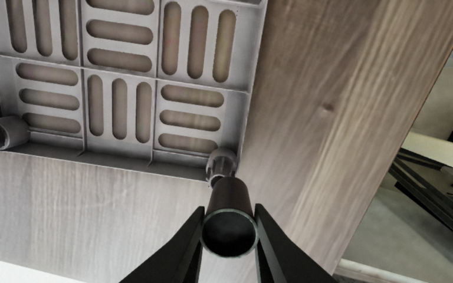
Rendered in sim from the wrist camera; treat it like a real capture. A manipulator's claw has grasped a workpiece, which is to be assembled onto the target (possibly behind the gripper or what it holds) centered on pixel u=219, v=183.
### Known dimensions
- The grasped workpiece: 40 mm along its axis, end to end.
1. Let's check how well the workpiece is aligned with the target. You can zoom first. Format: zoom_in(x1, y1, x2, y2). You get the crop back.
zoom_in(170, 150, 270, 250)
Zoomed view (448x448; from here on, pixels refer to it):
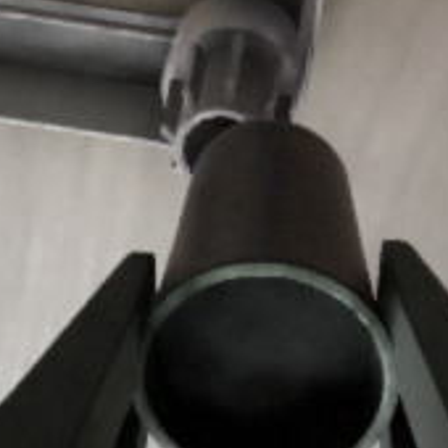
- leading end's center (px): (270, 187)
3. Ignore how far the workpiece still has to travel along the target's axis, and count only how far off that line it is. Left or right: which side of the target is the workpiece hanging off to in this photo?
right
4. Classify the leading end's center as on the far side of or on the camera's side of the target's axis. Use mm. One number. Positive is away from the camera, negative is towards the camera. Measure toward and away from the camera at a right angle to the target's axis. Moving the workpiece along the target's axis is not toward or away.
+2.3
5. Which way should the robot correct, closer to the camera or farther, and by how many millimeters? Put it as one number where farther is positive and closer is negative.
-2.3 mm
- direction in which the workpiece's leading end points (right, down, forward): [0.03, -0.27, 0.96]
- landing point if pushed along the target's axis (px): (270, 171)
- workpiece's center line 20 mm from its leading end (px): (267, 268)
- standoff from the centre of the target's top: 4.8 mm
